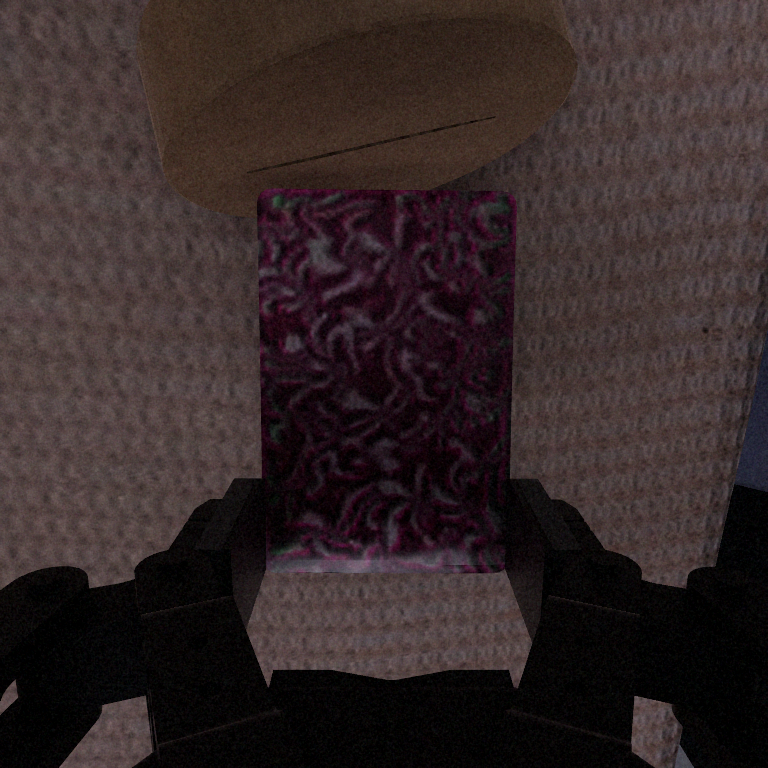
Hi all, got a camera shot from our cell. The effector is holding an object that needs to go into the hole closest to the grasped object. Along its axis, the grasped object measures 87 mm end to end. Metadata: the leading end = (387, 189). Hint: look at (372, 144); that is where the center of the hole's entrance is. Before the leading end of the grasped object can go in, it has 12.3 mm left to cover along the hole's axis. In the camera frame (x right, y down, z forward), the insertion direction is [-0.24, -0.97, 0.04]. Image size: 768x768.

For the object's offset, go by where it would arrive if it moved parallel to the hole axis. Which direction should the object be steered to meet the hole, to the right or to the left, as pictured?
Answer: It should be steered to the left.
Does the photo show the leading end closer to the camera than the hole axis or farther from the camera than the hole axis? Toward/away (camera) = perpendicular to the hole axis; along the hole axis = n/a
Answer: closer
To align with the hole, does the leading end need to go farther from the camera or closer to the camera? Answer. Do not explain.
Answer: farther
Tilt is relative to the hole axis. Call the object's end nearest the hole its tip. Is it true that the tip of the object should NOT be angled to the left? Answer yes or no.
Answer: no
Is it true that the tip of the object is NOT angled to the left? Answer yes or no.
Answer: yes
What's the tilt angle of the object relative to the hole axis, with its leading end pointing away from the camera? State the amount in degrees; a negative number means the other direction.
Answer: -7
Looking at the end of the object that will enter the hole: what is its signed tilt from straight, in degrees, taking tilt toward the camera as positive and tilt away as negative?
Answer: 7°
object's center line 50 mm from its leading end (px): (386, 415)
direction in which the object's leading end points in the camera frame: [0.01, -0.99, -0.11]
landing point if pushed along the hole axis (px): (374, 135)
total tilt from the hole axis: 16°
